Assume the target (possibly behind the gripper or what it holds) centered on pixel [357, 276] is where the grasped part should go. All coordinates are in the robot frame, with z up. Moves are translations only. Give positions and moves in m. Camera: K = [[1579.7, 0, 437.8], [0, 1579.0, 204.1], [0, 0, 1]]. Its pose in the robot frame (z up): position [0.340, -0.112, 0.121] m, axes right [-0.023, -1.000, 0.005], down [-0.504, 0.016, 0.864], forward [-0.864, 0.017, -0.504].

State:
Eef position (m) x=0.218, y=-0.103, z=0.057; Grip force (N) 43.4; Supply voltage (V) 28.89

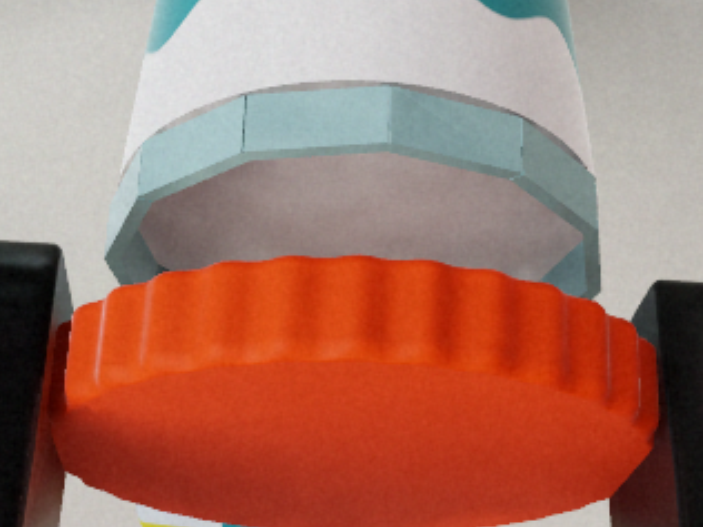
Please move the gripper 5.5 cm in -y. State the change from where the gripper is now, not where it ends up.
x=0.000, y=-0.055, z=0.000
